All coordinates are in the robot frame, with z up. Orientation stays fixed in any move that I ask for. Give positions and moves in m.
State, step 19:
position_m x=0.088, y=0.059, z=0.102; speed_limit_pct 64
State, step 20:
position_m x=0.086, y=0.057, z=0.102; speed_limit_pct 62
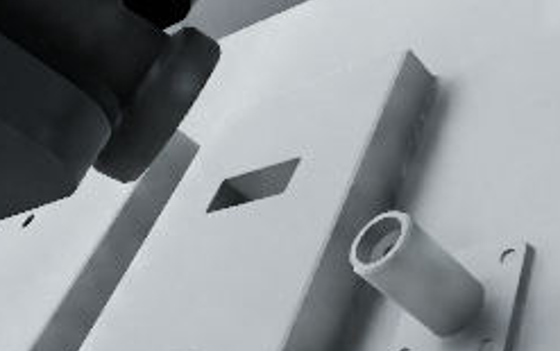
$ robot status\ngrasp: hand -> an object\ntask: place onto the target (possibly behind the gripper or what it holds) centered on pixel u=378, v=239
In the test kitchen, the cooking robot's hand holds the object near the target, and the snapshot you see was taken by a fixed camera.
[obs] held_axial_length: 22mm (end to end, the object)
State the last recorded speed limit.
62%
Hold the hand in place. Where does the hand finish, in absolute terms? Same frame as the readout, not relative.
x=0.086, y=0.057, z=0.102
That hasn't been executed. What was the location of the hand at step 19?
x=0.088, y=0.059, z=0.102
